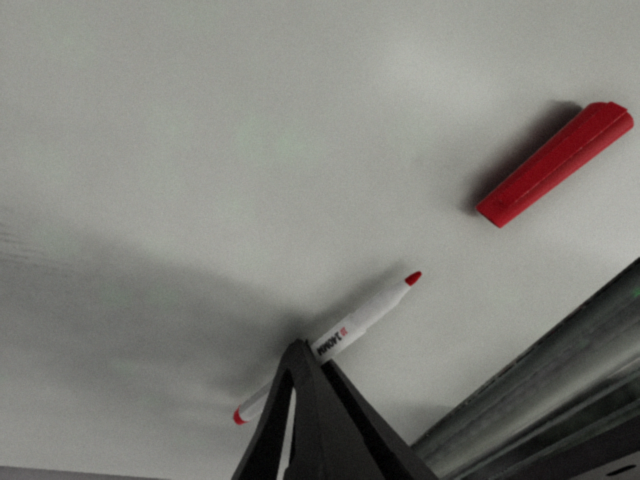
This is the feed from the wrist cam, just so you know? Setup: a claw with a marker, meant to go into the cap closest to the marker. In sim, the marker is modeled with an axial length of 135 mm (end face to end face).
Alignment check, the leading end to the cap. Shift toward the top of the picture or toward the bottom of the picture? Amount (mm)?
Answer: 0 mm

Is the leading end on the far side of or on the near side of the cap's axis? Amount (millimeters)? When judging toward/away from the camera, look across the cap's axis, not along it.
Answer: Unclear from this view: somewhere between 7 mm to the near side and 20 mm to the far side. A closer look or another angle would help.

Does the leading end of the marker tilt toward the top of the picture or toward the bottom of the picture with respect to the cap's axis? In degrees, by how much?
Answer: 1° down

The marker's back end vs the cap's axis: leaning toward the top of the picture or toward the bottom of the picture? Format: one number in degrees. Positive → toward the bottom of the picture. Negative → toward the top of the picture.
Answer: -1
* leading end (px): (421, 272)
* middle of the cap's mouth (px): (487, 217)
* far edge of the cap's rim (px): (486, 218)
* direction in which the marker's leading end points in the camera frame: [0.64, -0.68, -0.37]
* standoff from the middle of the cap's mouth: 29 mm
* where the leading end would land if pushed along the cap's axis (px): (487, 217)
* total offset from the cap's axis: 4 mm
